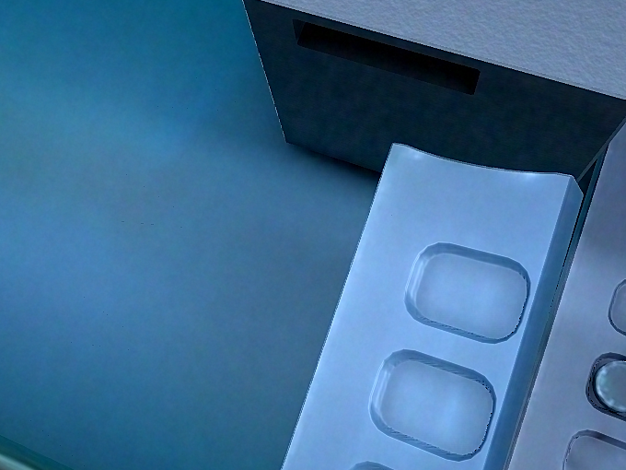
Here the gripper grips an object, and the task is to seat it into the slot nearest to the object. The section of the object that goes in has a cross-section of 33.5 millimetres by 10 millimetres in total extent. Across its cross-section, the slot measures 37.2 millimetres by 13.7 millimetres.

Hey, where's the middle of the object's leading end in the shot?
[484, 166]
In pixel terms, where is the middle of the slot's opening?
[382, 56]
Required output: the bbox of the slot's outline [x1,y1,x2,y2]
[291, 18, 480, 95]
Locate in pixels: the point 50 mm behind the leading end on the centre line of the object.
[400, 430]
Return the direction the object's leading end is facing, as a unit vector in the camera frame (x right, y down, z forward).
[0.36, -0.91, 0.19]
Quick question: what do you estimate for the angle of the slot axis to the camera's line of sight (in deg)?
69 deg
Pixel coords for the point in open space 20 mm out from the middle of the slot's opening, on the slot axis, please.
[349, 147]
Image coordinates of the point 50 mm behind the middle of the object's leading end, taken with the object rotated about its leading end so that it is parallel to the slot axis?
[397, 428]
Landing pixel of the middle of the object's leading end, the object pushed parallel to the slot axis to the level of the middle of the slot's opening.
[510, 86]
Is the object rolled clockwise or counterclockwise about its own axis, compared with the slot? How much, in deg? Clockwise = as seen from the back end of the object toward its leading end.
Counterclockwise, 21 deg
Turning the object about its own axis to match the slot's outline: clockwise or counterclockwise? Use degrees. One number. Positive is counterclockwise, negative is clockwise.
-21
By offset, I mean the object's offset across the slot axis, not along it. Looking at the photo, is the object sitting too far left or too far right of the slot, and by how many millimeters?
Too far right, 24.4 mm
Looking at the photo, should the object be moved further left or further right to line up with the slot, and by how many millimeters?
Further left, 24.4 mm
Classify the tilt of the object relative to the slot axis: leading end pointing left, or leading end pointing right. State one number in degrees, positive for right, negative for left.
-1
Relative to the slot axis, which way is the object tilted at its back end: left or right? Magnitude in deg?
Right, 1 deg
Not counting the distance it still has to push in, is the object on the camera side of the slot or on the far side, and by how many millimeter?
On the camera side, 4.5 mm.
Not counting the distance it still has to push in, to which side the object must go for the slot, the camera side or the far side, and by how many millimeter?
To the far side, 4.5 mm.
